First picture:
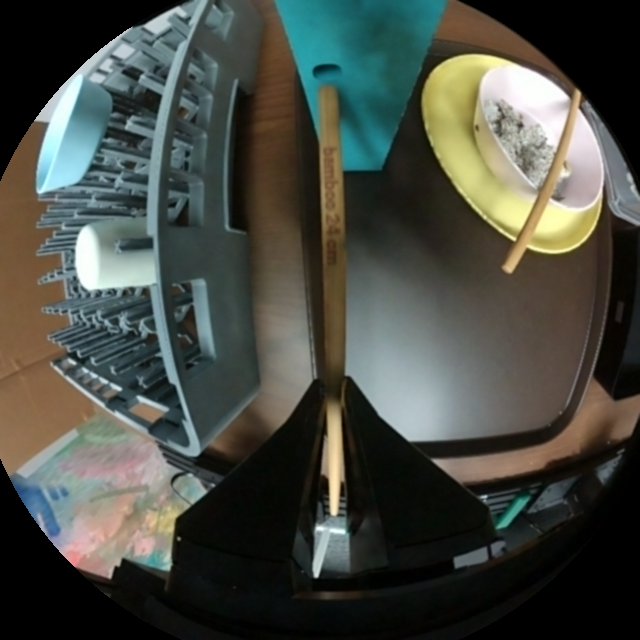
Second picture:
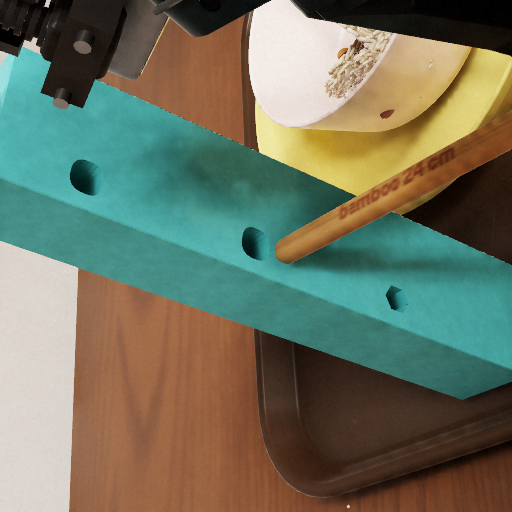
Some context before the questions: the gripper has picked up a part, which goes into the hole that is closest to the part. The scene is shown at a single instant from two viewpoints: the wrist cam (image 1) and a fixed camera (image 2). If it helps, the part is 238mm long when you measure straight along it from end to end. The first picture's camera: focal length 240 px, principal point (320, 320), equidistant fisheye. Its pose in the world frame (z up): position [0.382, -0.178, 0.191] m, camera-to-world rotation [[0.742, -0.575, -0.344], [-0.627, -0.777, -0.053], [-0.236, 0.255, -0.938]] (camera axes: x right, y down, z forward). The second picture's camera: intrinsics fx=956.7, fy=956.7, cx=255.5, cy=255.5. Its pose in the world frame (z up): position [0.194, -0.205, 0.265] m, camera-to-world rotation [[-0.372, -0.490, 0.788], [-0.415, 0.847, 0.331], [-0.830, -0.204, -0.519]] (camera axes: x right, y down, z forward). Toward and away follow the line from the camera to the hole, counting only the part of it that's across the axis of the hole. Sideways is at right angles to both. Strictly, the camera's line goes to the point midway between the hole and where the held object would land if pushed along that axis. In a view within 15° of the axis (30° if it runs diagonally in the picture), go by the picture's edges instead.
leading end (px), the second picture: (282, 253)
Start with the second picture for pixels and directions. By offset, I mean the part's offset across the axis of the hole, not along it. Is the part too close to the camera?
No.
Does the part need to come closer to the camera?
Yes.
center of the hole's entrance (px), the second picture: (255, 243)
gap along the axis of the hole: 1.4 mm
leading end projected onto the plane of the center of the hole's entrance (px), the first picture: (327, 85)
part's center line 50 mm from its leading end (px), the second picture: (403, 188)
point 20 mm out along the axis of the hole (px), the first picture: (330, 111)
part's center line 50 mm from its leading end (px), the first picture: (332, 205)
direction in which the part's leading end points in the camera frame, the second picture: [-0.60, 0.33, 0.72]
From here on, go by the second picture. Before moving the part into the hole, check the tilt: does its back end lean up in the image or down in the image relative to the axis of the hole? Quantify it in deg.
down, 3°
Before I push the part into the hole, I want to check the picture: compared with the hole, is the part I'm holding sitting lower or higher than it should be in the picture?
lower
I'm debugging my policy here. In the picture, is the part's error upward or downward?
Downward
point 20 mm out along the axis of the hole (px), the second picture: (296, 216)
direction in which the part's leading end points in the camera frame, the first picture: [-0.03, -0.95, -0.31]
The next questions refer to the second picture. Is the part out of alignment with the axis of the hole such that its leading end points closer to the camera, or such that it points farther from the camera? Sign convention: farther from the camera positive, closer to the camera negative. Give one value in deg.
-2
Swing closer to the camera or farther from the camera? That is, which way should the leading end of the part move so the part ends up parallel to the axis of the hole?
farther
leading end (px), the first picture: (327, 88)
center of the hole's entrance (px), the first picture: (327, 72)
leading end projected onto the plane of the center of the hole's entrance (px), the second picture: (279, 255)
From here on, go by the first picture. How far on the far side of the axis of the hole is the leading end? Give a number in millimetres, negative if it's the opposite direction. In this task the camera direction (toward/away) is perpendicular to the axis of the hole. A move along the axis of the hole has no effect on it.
8.5
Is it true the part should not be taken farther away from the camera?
Yes
